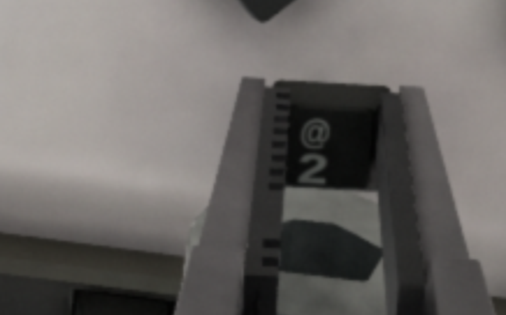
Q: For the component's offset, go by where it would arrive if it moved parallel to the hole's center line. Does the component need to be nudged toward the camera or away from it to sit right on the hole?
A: Toward it

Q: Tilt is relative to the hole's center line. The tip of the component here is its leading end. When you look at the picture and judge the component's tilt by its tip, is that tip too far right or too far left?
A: The tip is too far right.

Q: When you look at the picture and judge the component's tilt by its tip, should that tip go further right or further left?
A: The tip should go further left.

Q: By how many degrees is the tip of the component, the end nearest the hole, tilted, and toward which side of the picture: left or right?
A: 4° to the right
